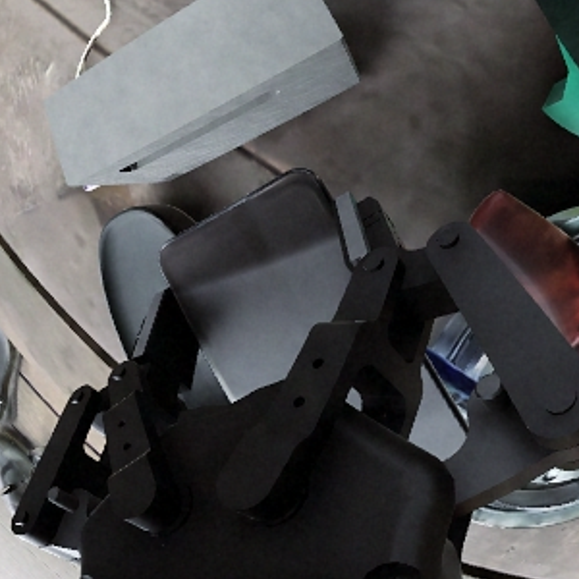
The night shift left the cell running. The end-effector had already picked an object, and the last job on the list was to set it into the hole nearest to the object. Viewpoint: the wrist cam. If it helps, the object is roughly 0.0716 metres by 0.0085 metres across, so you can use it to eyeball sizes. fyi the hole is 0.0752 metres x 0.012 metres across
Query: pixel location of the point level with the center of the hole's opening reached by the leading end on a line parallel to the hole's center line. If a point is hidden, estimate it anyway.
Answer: (192, 131)
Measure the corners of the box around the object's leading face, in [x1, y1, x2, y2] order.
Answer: [159, 164, 300, 244]
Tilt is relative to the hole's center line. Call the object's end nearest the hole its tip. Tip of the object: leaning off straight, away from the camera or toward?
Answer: Away
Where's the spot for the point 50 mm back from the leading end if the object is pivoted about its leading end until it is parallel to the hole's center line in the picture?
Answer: (283, 329)
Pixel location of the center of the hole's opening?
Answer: (195, 135)
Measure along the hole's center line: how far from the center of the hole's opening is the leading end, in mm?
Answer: 32 mm
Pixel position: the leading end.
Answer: (226, 208)
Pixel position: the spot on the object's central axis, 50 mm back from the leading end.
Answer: (291, 328)
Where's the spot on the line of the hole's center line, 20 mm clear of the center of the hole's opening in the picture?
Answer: (214, 181)
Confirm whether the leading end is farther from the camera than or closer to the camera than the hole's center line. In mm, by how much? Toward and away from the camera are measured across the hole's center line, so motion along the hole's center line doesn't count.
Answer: Can't tell exactly from this view: probably between 11 mm closer and 3 mm farther. I'd look again from closer, or from another side.
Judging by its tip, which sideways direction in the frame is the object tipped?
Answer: Left
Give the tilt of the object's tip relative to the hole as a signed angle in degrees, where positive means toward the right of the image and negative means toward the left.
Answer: -3°
